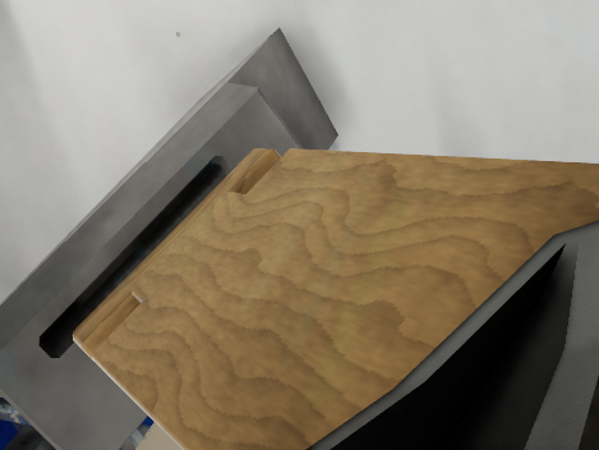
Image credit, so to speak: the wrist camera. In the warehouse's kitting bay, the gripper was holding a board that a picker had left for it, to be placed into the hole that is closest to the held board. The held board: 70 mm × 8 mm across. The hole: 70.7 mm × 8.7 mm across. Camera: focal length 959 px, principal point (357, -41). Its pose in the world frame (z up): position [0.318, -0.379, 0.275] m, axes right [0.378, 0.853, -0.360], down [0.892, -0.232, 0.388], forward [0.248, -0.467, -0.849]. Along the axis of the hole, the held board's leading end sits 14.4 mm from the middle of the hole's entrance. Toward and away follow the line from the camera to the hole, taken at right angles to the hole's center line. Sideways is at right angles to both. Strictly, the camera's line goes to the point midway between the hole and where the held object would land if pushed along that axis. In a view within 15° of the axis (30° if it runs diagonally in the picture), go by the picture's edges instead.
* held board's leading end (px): (176, 244)
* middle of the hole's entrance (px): (141, 251)
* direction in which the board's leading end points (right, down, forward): [-0.46, 0.15, 0.88]
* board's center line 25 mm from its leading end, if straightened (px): (219, 265)
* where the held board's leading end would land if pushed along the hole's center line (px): (154, 234)
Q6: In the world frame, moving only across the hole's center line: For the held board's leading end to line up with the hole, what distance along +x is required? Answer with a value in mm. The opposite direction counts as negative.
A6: 2
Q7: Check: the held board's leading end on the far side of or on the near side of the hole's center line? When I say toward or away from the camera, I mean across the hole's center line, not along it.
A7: far side
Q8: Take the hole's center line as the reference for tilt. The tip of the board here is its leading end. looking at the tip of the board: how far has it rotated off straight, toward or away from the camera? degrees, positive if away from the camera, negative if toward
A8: +11°
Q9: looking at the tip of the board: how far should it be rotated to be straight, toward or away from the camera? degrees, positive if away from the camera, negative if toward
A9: -11°
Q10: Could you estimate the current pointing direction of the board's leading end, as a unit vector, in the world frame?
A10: [0.18, -0.83, -0.52]
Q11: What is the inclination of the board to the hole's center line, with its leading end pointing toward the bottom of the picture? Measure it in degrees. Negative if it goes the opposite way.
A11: 1
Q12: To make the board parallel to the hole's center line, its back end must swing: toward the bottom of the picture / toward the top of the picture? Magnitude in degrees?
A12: 1° down
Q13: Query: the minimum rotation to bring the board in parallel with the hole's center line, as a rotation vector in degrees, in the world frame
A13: [-5, 5, -9]
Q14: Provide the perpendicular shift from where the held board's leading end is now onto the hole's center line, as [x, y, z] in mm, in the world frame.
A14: [1.9, -2.5, 4.9]
